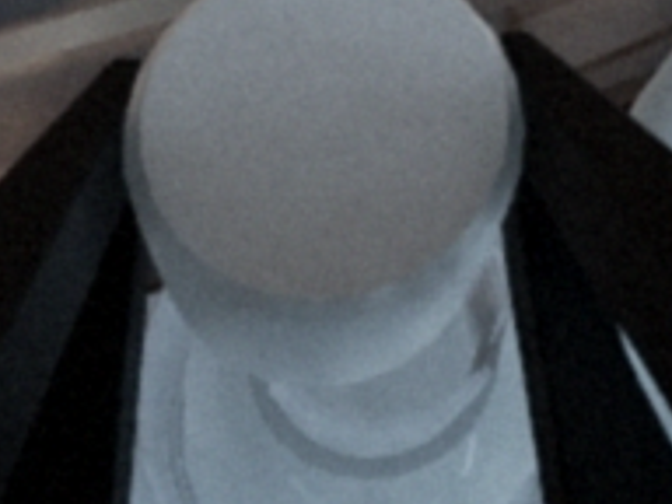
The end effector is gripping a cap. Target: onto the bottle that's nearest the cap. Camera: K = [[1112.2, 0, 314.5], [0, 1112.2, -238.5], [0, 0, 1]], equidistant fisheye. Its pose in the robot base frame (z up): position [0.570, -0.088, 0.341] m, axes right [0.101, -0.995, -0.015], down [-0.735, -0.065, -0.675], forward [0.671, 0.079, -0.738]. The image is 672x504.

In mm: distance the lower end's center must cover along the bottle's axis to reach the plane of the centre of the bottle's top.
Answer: Can't tell exactly when looking along the axis: roughly 14 to 30 mm. A look from the side would settle it.
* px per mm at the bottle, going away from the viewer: 7.5
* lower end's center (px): (321, 221)
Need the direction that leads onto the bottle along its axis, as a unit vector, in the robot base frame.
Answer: [0.00, 0.00, -1.00]
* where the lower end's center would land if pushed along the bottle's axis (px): (322, 272)
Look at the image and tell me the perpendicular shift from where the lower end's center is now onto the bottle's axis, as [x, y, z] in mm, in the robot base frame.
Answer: [-4.0, -7.5, 0.0]
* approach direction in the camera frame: [0.01, 0.68, 0.74]
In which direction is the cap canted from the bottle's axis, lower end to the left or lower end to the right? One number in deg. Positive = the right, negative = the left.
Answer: -1
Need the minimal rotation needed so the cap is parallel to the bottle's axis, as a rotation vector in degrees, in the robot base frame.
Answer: [-1, 0, 0]
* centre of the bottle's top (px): (379, 307)
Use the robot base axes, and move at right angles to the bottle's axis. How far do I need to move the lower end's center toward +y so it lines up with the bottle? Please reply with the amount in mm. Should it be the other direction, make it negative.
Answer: -7
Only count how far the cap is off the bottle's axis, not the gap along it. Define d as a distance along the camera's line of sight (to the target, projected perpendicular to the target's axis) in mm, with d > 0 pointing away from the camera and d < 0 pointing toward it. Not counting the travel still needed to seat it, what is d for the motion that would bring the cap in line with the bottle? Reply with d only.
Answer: -4
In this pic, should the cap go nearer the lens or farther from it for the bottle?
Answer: Nearer
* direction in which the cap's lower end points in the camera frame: [0.00, 0.67, 0.74]
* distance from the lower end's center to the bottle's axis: 8 mm
